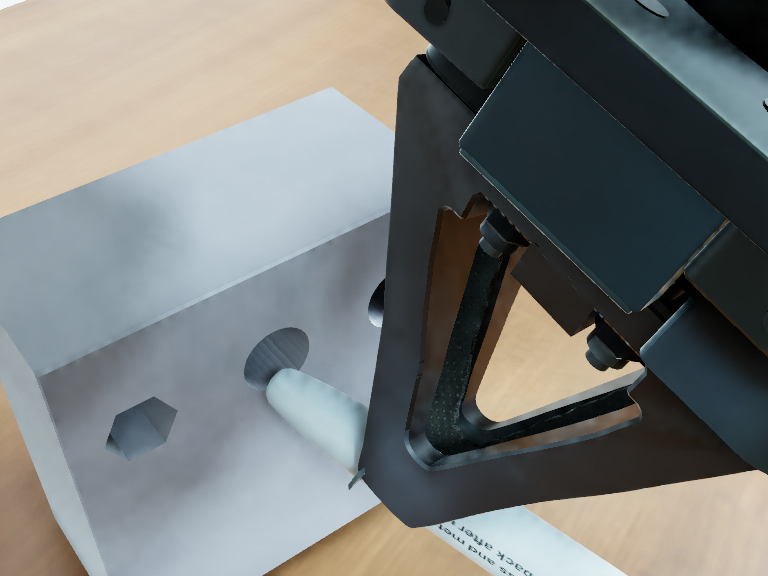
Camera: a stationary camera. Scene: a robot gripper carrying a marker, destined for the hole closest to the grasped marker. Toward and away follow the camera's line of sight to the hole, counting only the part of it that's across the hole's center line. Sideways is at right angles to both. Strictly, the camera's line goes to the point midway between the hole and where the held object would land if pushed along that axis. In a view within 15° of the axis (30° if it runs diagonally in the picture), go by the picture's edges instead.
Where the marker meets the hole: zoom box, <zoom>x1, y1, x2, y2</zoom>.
<zoom>160, 250, 390, 480</zoom>
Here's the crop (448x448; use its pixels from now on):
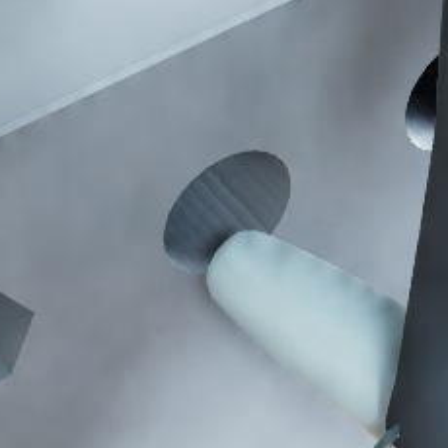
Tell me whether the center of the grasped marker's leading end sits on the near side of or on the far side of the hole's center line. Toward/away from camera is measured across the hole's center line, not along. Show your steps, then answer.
Leading end at (225, 257), hole at (228, 212)
Gap along the axis ≈ 2.8 mm
Pushed straight in, it lands at (210, 241)
Its miss has a component of 9.1 px to the far side
Scale that way ≈ 6.33 px/mm
Offset = 9.1 / 6.33 = 1.4 mm
Answer: far side
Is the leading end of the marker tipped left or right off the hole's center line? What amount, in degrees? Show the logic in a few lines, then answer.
Leading end at (225, 257)
20 mm back along its center line: (380, 363)
If it were straight, that would be at (338, 382)
The difference has a component of 43.9 px right
At about 10.73 px/mm, that's 43.9 / 10.73 = 4.1 mm
Its tail end leans asin(4.1 / 20) = 12° that way, so its leading end points left
Answer: 12 degrees left
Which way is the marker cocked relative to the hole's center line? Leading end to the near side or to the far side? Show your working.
If it were straight, the marker would be seen about 52° from end-on
It's seen about 63° from end-on
Its tail end leans 63 - 52 = 11° to the far side, so its leading end points to the near side
Answer: near side
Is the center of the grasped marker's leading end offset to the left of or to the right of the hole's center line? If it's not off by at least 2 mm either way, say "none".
left
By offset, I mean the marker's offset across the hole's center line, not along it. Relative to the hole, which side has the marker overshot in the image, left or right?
Left
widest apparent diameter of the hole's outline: 149 px
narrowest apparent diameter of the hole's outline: 93 px
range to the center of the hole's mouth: 20.4 cm
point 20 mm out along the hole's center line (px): (341, 334)
